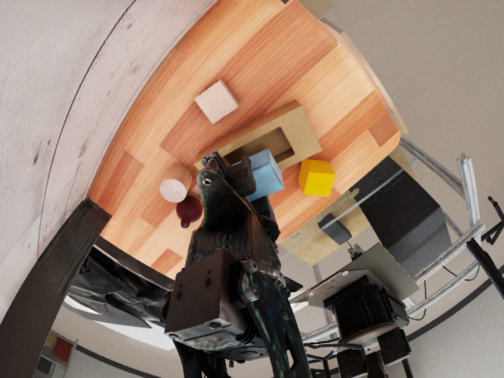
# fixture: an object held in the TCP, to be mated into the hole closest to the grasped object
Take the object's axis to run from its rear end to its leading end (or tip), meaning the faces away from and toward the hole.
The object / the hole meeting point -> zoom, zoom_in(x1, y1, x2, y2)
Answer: zoom_in(180, 60, 350, 230)
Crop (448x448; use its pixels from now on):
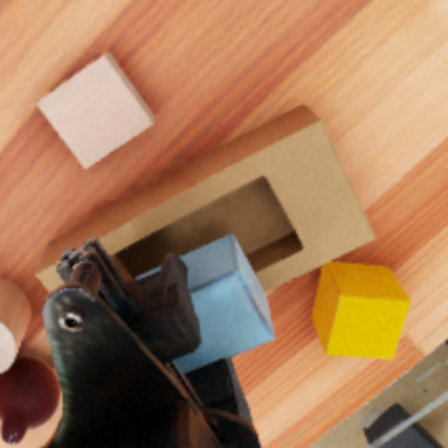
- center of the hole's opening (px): x=203, y=253
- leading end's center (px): x=172, y=299
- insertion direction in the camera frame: [-0.03, -0.54, 0.84]
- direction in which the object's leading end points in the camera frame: [0.00, -0.55, 0.84]
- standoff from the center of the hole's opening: 5 mm
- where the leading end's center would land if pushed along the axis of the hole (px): x=172, y=293
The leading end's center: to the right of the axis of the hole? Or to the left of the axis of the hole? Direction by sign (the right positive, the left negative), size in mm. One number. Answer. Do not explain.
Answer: -12
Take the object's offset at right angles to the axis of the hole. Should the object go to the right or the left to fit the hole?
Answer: It should go to the right.
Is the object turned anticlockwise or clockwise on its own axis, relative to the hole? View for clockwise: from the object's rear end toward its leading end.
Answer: clockwise
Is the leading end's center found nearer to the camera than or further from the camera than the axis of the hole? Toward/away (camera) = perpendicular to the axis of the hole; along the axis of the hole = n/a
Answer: further
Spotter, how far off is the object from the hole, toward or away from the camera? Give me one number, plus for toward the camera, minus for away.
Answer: -15 mm
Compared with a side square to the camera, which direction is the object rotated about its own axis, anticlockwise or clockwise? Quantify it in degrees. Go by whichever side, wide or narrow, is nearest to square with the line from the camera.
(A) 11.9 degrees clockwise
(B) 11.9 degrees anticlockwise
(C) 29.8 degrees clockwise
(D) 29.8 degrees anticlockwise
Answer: D
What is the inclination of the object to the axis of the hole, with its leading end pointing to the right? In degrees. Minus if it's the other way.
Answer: 1.5
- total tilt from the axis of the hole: 1.7 degrees
